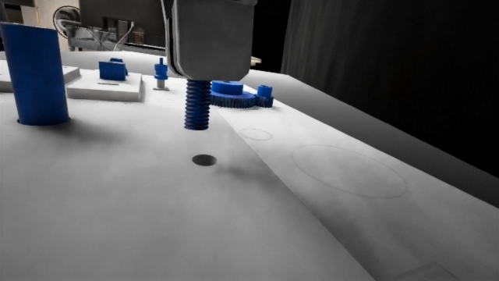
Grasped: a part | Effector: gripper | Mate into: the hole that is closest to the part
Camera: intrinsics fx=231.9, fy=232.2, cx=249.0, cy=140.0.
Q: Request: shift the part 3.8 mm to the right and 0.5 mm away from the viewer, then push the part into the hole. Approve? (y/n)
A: No. Tilt the part's tail end 7° toward the viewer, pivoting on its lower end. Then make that move, and slide it straight in.
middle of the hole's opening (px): [205, 159]
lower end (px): [196, 127]
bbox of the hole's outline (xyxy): [192, 154, 217, 165]
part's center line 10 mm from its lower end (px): [198, 98]
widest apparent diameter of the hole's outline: 25 px
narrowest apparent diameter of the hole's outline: 11 px
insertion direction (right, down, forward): [-0.14, 0.93, 0.35]
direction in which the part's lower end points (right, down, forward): [-0.12, 0.97, 0.23]
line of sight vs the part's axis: 78°
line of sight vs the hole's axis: 64°
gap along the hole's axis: 12.0 mm
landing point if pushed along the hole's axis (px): [194, 159]
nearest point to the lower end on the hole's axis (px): [207, 128]
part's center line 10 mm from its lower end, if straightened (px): [198, 98]
